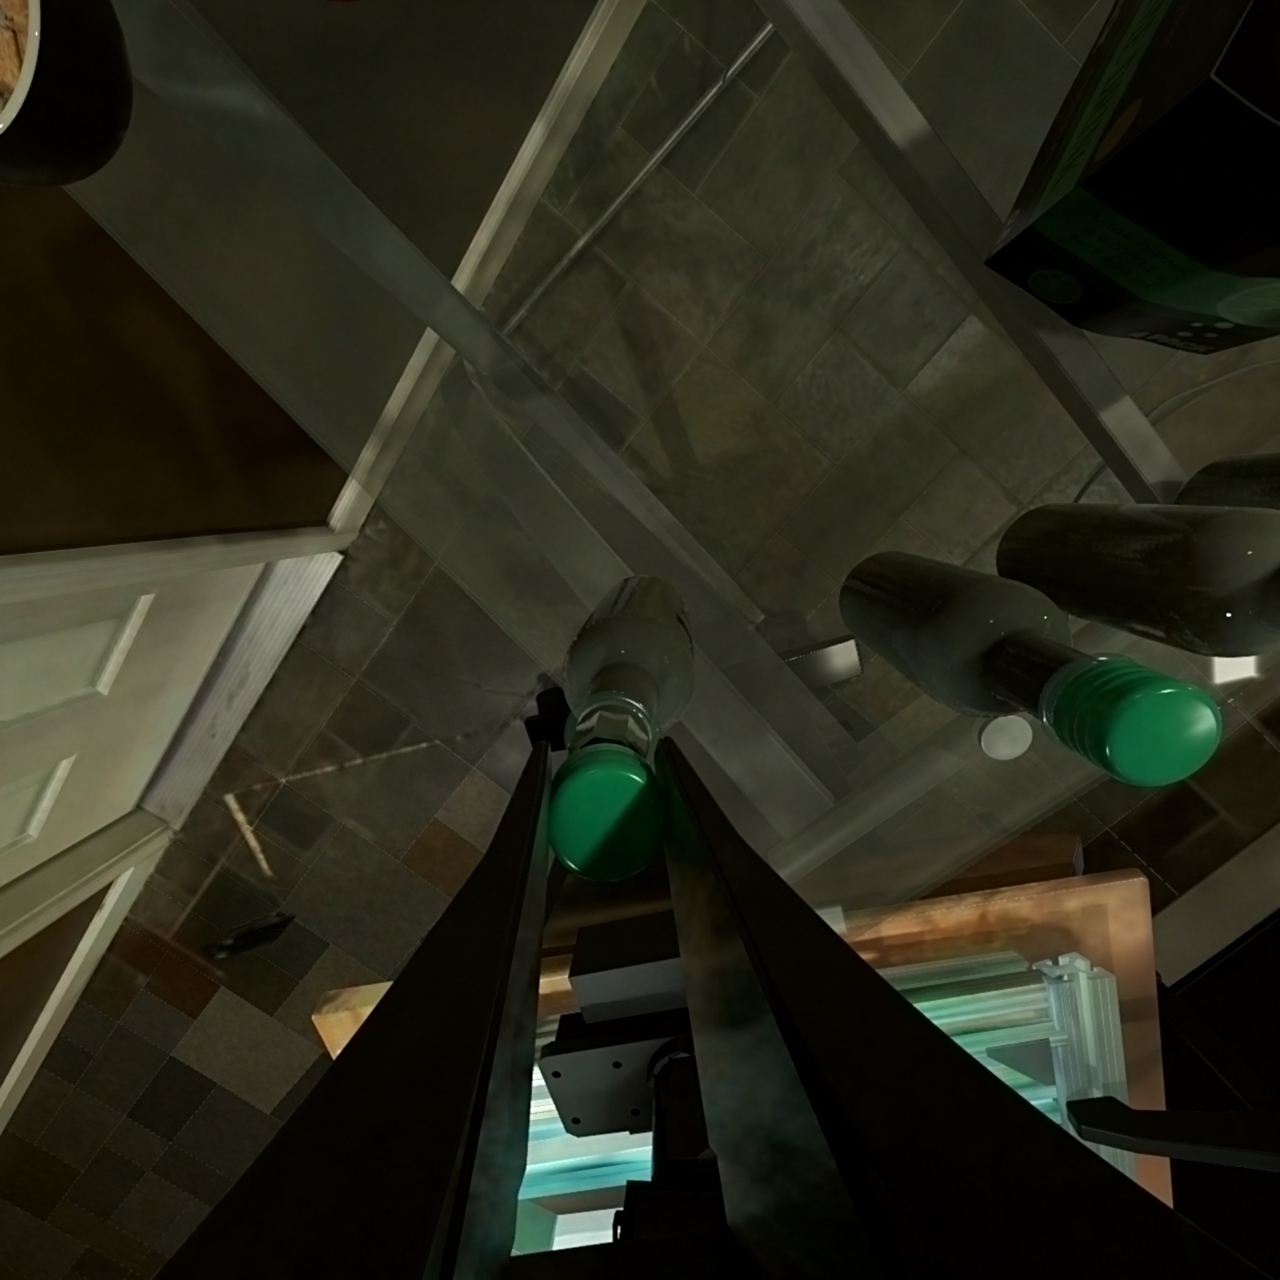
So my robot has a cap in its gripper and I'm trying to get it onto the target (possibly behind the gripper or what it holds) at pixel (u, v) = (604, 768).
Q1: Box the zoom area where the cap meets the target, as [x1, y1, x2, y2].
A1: [490, 720, 680, 910]
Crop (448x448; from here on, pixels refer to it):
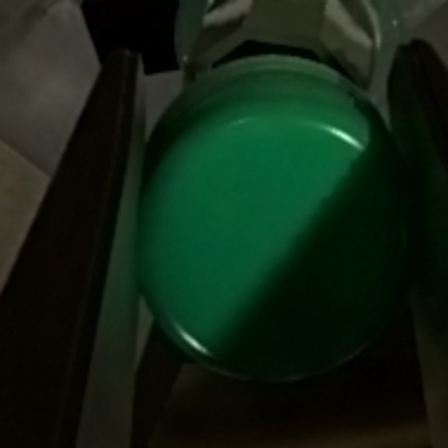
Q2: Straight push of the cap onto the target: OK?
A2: No. Tilt the cap's tail end 6.8° to the left and 15.6° further from the camera, pivoting on its leading end. Shift the cap 1.7 mm to the left and 3.2 mm nearer to the camera. Then guide it straight on.
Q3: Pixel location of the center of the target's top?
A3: (269,114)
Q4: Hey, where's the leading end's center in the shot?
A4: (269,184)
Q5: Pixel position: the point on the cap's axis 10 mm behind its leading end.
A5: (275,219)
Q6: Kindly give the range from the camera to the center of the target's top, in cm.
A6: 13.6 cm
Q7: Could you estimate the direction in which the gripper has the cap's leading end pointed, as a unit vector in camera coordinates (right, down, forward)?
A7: [-0.11, -0.03, 0.99]
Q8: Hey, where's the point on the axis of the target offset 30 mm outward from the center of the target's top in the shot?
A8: (222,296)
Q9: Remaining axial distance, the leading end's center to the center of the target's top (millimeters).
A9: 7.5 mm
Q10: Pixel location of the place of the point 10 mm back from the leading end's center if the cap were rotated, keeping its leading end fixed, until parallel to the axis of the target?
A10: (255,244)
